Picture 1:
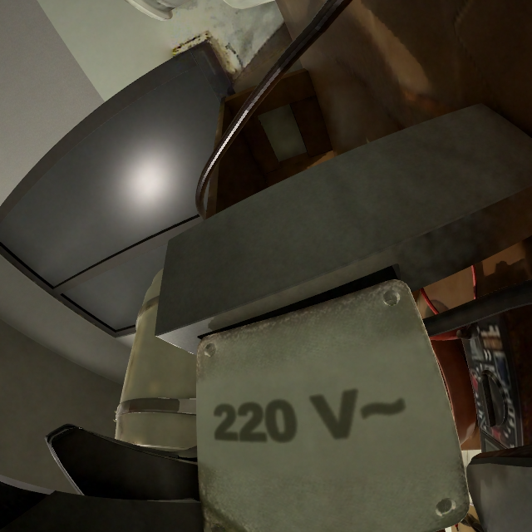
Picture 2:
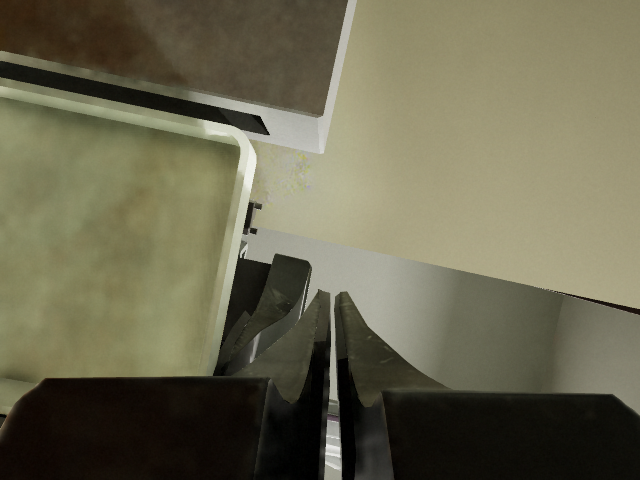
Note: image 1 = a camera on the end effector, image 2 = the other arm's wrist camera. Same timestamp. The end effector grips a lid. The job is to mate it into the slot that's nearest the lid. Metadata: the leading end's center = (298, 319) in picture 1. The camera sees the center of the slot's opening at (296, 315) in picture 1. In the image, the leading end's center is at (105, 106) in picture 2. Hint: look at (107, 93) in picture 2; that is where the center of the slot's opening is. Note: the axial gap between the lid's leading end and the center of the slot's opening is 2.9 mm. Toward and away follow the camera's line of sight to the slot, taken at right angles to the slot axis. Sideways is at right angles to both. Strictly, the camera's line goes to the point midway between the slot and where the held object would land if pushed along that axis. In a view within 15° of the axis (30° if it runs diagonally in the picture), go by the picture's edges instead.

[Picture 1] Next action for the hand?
Roll the lid 3° counterclockwise, as seen from its tail end. Shift the lid 2.4 mm away from the camera. Then push it straight in.
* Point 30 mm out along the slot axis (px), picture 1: (310, 392)
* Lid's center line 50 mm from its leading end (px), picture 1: (319, 459)
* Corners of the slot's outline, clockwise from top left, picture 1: (195, 336), (398, 262), (401, 287), (220, 349)
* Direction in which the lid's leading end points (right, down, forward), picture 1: [-0.09, -0.78, 0.63]
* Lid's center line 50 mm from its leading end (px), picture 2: (68, 294)
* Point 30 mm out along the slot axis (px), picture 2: (82, 208)
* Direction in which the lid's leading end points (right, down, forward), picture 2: [0.19, -0.98, -0.01]
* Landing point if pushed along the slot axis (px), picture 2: (107, 95)
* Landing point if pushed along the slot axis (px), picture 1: (297, 312)

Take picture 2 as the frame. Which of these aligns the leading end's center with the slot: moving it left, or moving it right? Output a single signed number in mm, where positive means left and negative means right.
+0.2
